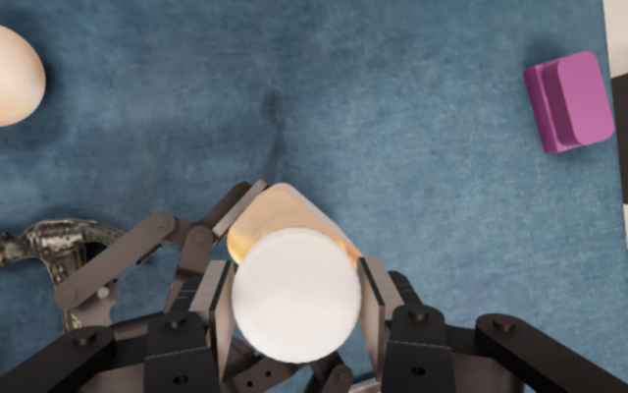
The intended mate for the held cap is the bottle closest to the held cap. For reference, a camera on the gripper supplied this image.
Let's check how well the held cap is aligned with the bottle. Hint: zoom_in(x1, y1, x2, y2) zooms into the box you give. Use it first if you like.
zoom_in(200, 163, 430, 393)
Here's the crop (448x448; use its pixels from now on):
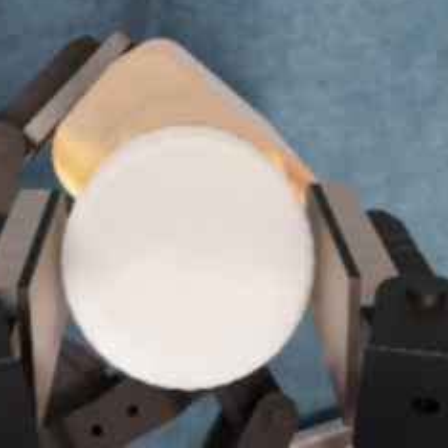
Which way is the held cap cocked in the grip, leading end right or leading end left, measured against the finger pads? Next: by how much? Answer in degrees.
0°
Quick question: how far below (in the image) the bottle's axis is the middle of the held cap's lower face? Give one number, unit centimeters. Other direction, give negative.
0.2
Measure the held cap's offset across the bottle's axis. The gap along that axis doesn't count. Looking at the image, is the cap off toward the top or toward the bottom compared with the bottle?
It's off toward the bottom of the image.
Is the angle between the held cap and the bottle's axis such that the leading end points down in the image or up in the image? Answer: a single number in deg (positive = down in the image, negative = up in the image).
2
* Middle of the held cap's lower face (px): [188, 243]
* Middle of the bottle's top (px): [190, 209]
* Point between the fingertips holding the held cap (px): [187, 253]
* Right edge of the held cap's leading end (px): [305, 242]
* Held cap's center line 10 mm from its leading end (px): [188, 256]
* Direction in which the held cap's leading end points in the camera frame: [-0.04, -0.02, 1.00]
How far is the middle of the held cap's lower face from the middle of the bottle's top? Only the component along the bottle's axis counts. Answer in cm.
Hard to tell from nearly end-on: roughly 1.2 to 3.1 cm. A look from the side would help.
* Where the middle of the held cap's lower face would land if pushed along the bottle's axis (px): [187, 219]
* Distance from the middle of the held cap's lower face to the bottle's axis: 0.2 cm
